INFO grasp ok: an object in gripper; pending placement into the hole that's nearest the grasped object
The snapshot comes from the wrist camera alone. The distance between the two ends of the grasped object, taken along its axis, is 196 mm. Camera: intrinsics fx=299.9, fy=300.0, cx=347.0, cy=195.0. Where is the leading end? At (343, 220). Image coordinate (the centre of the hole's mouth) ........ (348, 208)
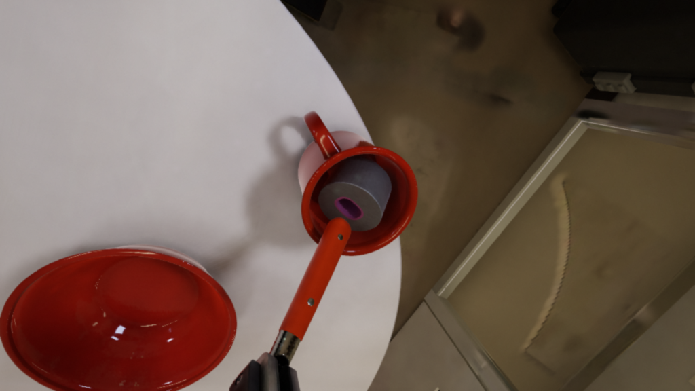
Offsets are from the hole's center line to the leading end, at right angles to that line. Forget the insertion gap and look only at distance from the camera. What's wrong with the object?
Too close to the camera.
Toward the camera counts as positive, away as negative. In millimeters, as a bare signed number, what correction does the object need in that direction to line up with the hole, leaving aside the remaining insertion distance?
-2
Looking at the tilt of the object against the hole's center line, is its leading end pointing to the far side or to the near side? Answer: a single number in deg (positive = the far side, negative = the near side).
-1
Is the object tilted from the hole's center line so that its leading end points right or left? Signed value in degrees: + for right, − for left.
0
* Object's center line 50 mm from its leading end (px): (316, 277)
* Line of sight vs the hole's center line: 49°
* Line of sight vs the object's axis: 53°
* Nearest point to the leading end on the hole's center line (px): (342, 221)
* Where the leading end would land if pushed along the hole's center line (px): (349, 207)
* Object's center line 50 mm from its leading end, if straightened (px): (316, 277)
